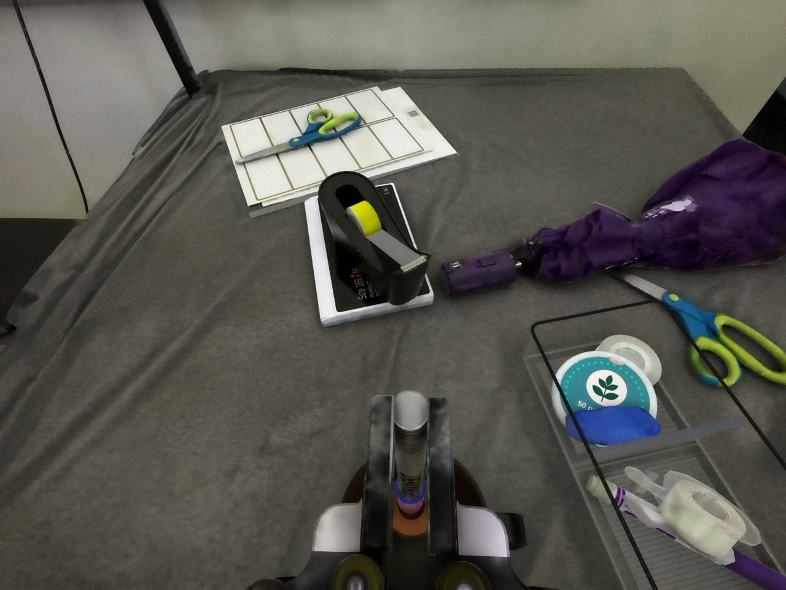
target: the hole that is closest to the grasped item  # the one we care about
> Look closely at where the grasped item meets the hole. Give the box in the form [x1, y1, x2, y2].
[360, 440, 460, 540]
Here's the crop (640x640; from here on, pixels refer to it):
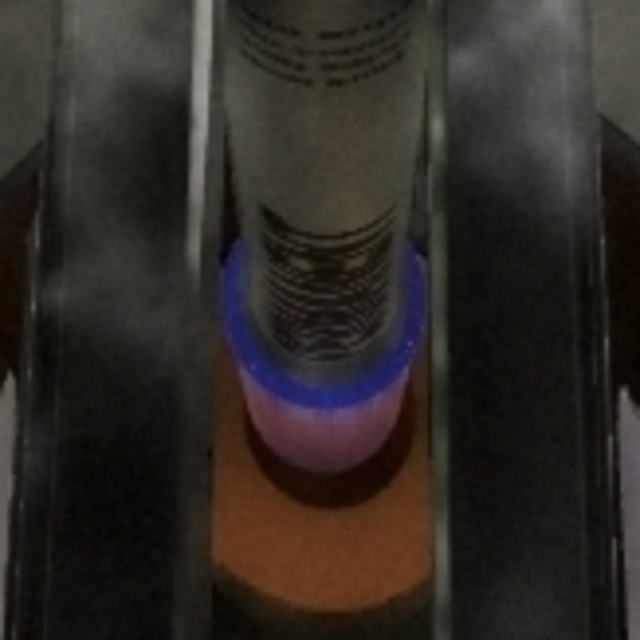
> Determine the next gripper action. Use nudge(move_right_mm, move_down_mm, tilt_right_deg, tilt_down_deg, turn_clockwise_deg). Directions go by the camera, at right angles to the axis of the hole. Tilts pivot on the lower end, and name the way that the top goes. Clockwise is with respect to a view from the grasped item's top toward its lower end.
nudge(0.5, 2.0, 0, 0, 0)
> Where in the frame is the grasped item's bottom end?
(323, 384)
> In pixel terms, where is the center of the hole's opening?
(329, 409)
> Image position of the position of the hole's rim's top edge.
(326, 313)
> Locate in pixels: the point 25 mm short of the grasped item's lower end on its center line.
(323, 340)
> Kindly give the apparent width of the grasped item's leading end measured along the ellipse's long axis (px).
175
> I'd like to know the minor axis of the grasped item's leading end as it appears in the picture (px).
156
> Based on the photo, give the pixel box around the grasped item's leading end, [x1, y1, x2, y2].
[245, 298, 402, 473]
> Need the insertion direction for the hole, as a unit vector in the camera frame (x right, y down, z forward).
[0.03, 0.59, 0.81]
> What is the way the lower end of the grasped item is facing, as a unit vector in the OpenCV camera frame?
[0.04, 0.59, 0.81]
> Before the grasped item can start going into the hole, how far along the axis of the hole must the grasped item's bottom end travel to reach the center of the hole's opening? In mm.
Can't tell exactly from nearly end-on: probably 0 to 17 mm. A side view would help.
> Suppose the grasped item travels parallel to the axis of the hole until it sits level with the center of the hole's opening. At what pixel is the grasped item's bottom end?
(323, 386)
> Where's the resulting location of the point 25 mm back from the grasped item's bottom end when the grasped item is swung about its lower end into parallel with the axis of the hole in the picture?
(324, 340)
